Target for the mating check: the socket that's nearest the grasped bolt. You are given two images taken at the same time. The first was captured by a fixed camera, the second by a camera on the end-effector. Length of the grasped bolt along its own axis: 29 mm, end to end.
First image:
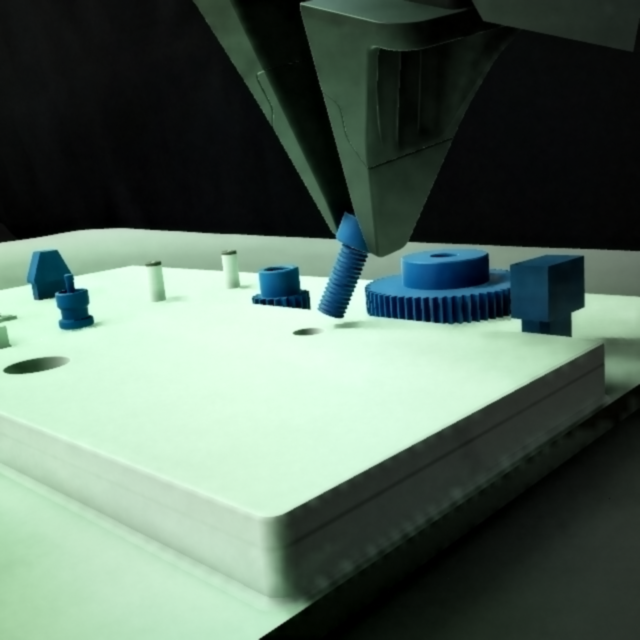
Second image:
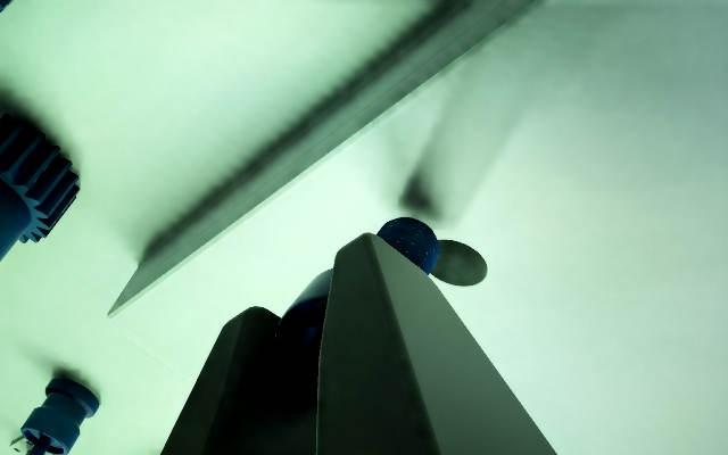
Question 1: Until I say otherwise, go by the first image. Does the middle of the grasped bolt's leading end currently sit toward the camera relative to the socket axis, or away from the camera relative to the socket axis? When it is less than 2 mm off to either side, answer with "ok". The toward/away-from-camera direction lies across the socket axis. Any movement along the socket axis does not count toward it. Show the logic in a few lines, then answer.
The first image: leading end at (330,313), socket at (309,331)
The second image: leading end at (408,245), socket at (453,263)
Let g be the gap along the axis, d the offset away from the first image's camera, and s the offset to the right in the first image
s ≈ 6.3 mm
In the first image it looks 4.6 mm out along the axis: 0.98 g + 0.22 d = 4.6
In the second image it looks -6.1 mm across the axis (right is positive): -0.97 d - 0.24 s = -6.1
Solving: g = 3.6 mm, d = 4.7 mm
Answer: away

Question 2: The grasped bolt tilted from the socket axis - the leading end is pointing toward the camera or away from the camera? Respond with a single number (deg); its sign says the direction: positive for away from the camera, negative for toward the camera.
+3

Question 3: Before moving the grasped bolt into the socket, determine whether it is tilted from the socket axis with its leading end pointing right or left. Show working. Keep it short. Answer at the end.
Leading end at (330,313)
20 mm back along its center line: (355,247)
If it were straight, that would be at (324,242)
The difference has a component of 30.8 px right
At about 3.6 px/mm, that's 30.8 / 3.6 = 8.6 mm
Its rear end leans asin(8.6 / 20) = 25° that way, so its leading end points left
Answer: left
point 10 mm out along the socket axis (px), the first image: (305,296)
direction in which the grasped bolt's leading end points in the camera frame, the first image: [-0.35, 0.91, 0.23]
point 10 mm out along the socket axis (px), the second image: (432,322)
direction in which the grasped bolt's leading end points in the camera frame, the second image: [0.30, -0.36, 0.88]
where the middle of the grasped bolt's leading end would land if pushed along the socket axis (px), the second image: (416,225)
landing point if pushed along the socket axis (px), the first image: (331,325)
